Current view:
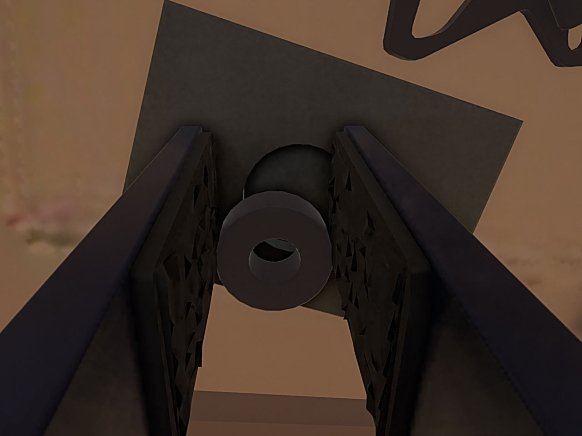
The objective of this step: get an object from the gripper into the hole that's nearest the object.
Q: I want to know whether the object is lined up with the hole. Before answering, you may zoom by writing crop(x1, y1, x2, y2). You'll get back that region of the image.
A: crop(160, 130, 460, 430)
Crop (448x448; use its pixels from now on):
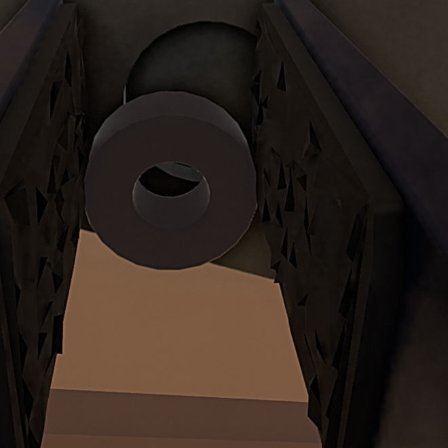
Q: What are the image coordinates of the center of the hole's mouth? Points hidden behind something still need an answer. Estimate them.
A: (206, 104)
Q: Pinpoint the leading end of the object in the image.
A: (170, 164)
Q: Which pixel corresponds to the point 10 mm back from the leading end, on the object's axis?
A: (171, 198)
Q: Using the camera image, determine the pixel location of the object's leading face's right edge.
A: (249, 154)
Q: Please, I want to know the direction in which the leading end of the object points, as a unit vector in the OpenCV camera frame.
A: [-0.05, -0.39, 0.92]
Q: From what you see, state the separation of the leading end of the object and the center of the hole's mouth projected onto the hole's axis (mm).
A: 3.7
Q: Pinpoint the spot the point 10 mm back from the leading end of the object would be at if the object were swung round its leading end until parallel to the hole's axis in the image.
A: (171, 191)
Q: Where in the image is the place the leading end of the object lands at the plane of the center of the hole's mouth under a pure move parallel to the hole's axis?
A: (169, 156)
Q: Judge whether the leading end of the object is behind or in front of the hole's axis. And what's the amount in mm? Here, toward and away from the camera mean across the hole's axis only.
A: 7.2 mm behind
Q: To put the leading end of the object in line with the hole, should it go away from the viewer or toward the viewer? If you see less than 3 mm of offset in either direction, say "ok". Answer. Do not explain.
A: Toward
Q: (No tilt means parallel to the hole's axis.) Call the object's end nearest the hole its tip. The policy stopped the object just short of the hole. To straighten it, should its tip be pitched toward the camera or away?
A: Its tip should be pitched away from the camera.
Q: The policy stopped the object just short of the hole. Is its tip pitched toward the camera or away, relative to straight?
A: Its tip is pitched toward the camera.
